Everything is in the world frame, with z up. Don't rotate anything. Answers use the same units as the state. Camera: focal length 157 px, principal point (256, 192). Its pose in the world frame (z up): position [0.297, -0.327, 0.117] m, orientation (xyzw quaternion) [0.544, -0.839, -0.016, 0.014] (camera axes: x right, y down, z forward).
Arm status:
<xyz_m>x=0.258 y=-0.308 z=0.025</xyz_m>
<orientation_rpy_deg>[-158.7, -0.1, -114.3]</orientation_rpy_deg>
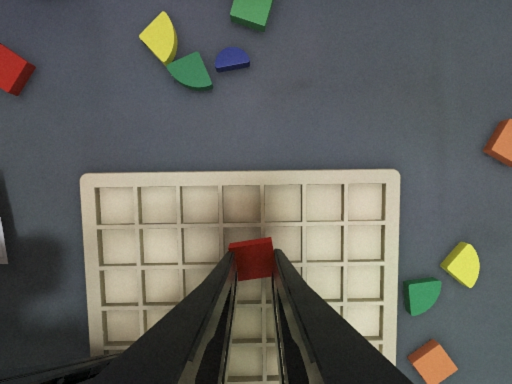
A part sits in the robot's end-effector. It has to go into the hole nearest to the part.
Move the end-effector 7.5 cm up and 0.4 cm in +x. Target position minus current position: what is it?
x=0.004 y=0.000 z=0.075
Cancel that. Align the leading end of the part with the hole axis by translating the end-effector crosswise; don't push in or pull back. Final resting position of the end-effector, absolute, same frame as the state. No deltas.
x=0.262 y=-0.301 z=0.025
